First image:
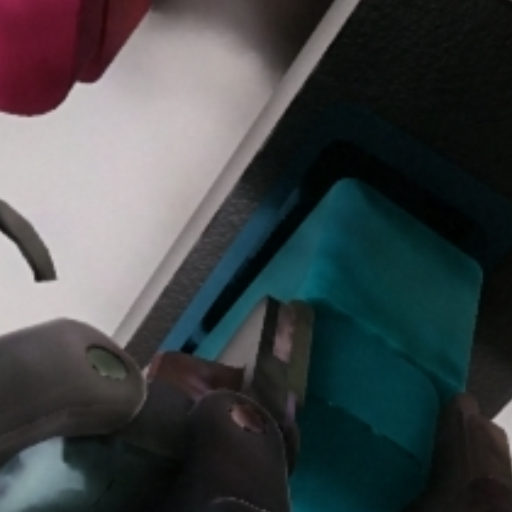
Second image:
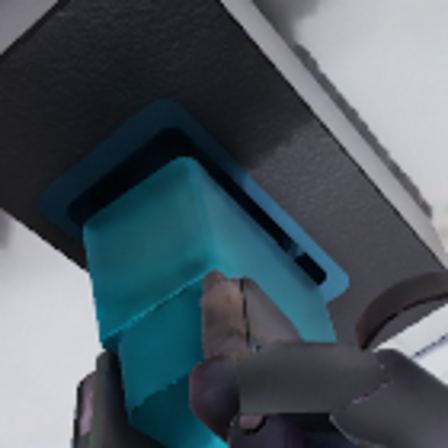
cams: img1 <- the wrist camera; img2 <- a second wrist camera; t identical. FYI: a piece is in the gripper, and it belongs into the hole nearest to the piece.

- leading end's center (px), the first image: (319, 331)
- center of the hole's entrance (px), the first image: (319, 311)
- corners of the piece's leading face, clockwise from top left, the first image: (346, 168), (491, 271), (296, 466), (166, 384)
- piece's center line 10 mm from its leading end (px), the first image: (310, 362)
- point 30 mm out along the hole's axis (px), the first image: (301, 400)
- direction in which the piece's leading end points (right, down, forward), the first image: [0.17, -0.60, 0.78]
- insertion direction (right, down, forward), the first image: [0.11, -0.57, 0.82]
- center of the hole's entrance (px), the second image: (204, 246)
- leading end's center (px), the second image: (210, 262)
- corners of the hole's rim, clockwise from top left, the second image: (59, 211), (172, 120), (332, 278), (230, 346)
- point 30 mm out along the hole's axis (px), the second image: (222, 327)
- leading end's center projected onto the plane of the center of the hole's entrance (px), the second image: (206, 244)
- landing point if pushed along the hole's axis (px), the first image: (322, 311)

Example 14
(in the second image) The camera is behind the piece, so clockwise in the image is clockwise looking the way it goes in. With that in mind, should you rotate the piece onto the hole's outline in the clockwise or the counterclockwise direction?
Rotate it in the counterclockwise direction.

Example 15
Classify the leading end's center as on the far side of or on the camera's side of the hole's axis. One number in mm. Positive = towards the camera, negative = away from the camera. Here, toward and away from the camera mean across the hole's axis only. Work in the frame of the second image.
1

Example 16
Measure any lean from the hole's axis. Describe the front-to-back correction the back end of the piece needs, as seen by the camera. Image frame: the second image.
Leaning toward the camera

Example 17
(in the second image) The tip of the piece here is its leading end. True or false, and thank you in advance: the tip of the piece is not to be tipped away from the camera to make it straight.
False

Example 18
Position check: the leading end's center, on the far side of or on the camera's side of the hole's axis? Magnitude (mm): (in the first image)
0 mm
